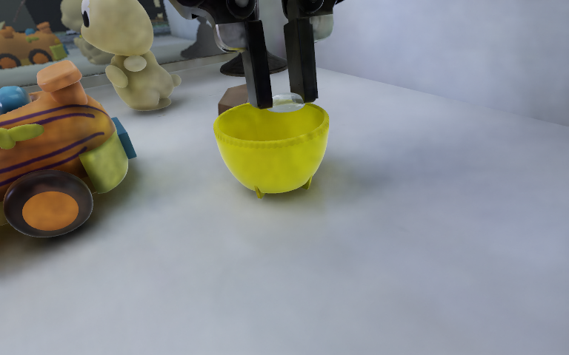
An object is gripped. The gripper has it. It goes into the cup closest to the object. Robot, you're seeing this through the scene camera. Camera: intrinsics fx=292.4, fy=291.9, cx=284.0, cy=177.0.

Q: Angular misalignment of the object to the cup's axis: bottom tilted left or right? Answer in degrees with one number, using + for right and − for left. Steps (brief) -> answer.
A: Bottom at (285, 108)
10 mm back along its center line: (284, 88)
If it were straight, that would be at (284, 88)
The difference has a component of 0.5 px left
At about 2.07 px/mm, that's 0.5 / 2.07 = 0.2 mm
Its rear end leans asin(0.2 / 10) = 1° that way, so its bottom points right
Answer: 1
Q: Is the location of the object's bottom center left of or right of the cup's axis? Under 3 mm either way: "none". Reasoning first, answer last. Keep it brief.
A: Bottom at (285, 108), cup at (271, 117)
Gap along the axis ≈ 3.6 mm
Pushed straight in, it lands at (286, 115)
Its miss has a component of 15.2 px right
Scale that way ≈ 1.98 px/mm
Offset = 15.2 / 1.98 = 7.7 mm
Answer: right
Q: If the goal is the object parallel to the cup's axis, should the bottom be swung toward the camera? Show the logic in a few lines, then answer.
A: If it were straight, the object would be seen about 70° from end-on
It's seen about 76° from end-on
Its rear end leans 76 - 70 = 6° away from the camera, so its bottom points toward the camera
Answer: no
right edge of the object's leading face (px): (305, 106)
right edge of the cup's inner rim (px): (323, 113)
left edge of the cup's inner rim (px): (218, 121)
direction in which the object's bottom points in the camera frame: [0.08, 0.89, 0.45]
